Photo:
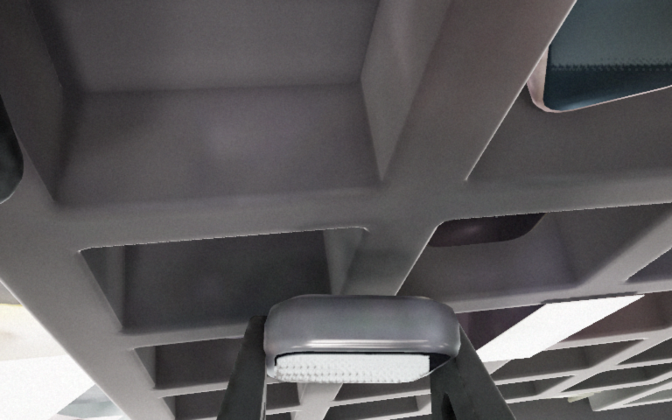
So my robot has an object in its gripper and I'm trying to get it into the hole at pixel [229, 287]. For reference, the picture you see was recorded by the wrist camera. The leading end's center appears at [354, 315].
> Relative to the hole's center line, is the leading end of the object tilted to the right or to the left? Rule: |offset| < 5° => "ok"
Right

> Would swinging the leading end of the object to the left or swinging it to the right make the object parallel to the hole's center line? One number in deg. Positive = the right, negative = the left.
-8

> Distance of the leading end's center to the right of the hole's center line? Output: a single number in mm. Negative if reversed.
27.3

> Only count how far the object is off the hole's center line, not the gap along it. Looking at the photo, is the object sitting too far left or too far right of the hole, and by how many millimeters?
Too far right, 27.3 mm

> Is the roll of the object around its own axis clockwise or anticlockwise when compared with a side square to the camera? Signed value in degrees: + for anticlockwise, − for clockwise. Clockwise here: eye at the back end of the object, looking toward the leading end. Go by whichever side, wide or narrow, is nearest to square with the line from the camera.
-7

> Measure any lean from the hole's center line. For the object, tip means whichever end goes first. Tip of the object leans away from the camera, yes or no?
No

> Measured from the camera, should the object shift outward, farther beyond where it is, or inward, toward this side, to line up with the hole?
Outward

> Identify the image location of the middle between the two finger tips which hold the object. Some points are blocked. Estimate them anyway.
[351, 328]

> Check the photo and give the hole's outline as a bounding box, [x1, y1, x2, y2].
[73, 227, 369, 334]

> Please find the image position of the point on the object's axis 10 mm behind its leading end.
[354, 363]

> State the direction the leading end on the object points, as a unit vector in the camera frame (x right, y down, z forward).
[-0.01, -0.93, 0.38]

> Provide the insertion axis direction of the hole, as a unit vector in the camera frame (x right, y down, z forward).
[-0.14, -0.89, 0.43]

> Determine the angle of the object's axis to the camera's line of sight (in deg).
77°

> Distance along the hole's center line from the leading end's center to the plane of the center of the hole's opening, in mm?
17.4 mm

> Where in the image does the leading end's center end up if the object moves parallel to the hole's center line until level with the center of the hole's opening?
[341, 240]

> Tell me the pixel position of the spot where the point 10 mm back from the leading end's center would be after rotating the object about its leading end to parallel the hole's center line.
[361, 362]

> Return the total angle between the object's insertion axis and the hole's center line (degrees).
9°
